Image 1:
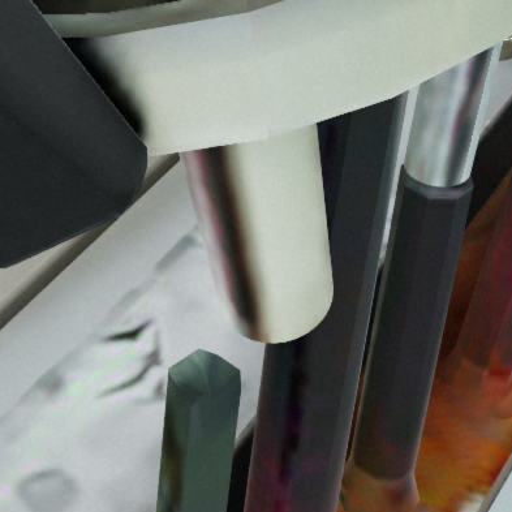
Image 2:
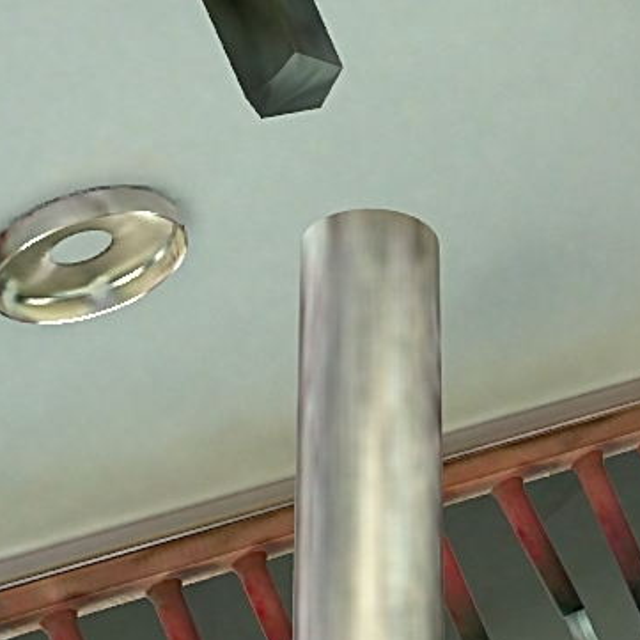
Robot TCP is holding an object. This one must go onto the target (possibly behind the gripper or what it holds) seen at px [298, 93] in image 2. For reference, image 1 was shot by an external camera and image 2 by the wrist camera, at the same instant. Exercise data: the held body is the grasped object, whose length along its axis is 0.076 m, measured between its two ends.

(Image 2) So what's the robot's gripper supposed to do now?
Tilt the object's back end 19 deg right and 11 deg away from the camera, pivoting on its leading end. Shift the object 7 mm towards the camera. Then push it straight on.
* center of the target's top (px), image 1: [205, 373]
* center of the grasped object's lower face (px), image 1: [275, 292]
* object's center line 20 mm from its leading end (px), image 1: [255, 181]
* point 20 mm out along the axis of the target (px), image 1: [219, 234]
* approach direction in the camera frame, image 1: [-0.06, 0.64, 0.77]
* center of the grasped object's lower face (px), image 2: [369, 248]
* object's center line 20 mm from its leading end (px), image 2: [369, 455]
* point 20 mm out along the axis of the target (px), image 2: [381, 298]
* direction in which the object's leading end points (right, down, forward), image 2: [0.01, -0.95, 0.30]
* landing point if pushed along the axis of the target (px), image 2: [319, 124]
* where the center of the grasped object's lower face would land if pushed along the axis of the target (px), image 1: [262, 376]
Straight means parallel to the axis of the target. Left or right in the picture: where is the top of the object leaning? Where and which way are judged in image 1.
Left
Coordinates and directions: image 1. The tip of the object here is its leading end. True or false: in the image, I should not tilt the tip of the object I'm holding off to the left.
False
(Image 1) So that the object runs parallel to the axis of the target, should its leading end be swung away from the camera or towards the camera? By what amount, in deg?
towards, 19 deg
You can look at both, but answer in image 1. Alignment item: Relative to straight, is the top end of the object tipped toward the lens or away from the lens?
The top end is tipped 19° toward the lens.
